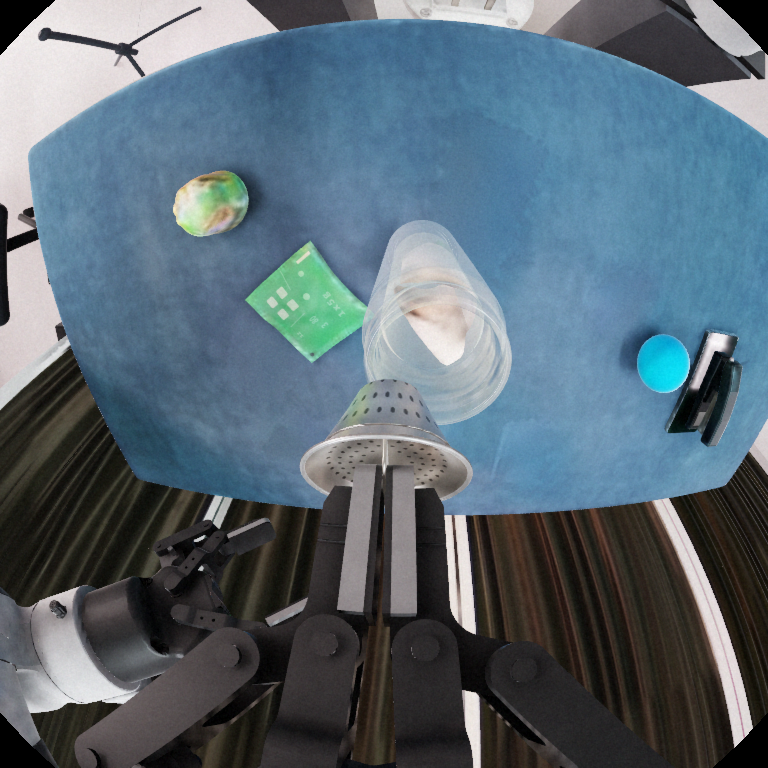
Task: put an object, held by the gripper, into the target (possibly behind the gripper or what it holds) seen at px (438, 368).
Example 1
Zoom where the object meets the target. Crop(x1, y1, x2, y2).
crop(280, 170, 650, 540)
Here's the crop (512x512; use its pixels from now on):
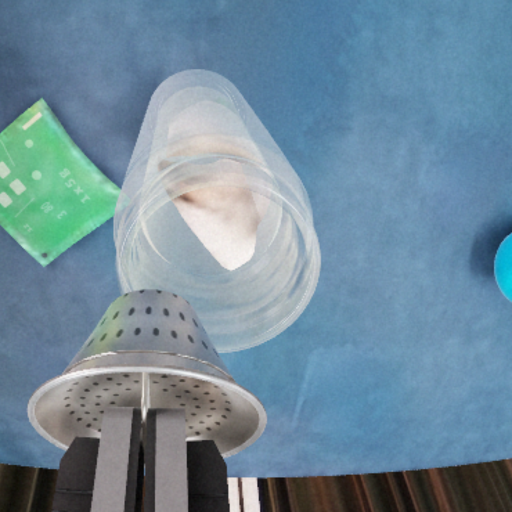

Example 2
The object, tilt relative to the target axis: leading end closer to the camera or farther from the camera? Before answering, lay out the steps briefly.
If it were straight, the object would be seen about 36° from end-on
It's seen about 53° from end-on
Its rear end leans 53 - 36 = 17° farther from the camera, so its leading end points closer to the camera
Answer: Closer

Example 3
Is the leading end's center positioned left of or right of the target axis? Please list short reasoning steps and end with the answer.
Leading end at (151, 317), target at (219, 274)
Gap along the axis ≈ 22.3 mm
Pushed straight in, it lands at (156, 268)
Its miss has a component of 63.1 px left
Scale that way ≈ 3.79 px/mm
Offset = 63.1 / 3.79 = 16.6 mm
Answer: Left

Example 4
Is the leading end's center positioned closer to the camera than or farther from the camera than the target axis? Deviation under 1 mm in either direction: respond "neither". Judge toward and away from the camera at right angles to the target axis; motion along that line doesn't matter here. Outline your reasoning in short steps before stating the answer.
Leading end at (151, 317), target at (219, 274)
Gap along the axis ≈ 22.3 mm
Pushed straight in, it lands at (156, 268)
Its miss has a component of 6.6 px closer to the camera
Scale that way ≈ 3.28 px/mm
Offset = 6.6 / 3.28 = 2.0 mm
Answer: Closer

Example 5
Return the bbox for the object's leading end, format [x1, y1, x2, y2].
[104, 287, 198, 344]
